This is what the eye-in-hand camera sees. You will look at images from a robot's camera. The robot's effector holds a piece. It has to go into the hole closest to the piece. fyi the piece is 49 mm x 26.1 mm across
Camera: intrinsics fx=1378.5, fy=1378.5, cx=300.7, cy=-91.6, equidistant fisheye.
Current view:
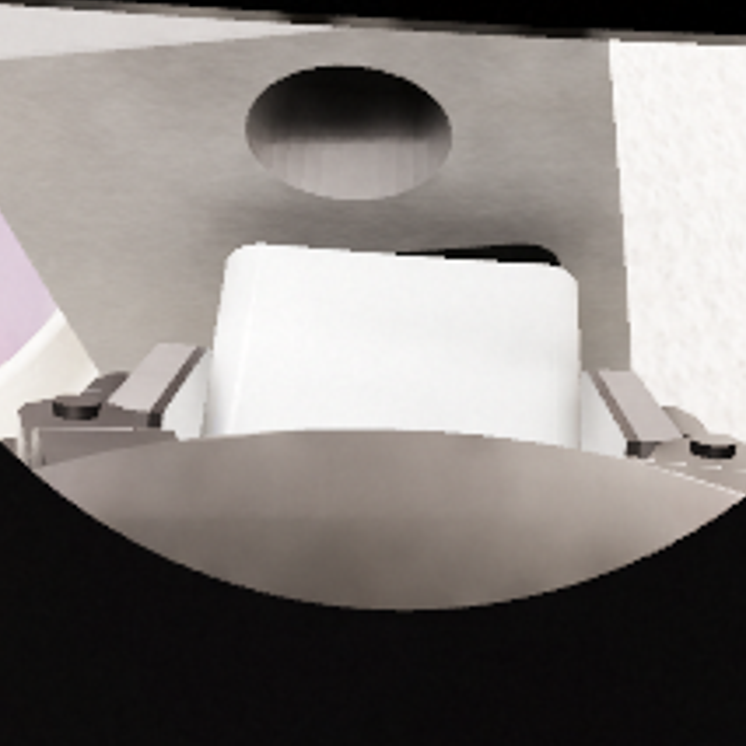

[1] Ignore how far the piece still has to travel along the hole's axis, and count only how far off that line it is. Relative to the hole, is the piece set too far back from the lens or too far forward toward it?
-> Too far forward toward the lens, 9.6 mm.
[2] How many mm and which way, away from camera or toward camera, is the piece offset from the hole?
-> 9.6 mm toward the camera.
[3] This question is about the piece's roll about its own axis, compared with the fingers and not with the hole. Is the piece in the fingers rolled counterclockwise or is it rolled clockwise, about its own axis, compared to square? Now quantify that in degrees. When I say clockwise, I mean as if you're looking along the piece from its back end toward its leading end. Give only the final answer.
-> 1° clockwise
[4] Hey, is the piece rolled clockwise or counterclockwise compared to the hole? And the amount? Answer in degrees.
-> 13° clockwise
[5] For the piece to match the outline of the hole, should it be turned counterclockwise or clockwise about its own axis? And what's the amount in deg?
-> 13° counterclockwise
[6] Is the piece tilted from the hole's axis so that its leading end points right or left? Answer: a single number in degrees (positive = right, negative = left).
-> 1
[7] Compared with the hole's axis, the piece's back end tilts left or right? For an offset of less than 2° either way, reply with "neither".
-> neither
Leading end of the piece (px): [398, 304]
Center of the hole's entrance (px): [398, 304]
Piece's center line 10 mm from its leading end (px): [394, 363]
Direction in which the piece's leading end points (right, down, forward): [0.10, -0.66, 0.75]
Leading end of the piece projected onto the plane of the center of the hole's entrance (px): [400, 269]
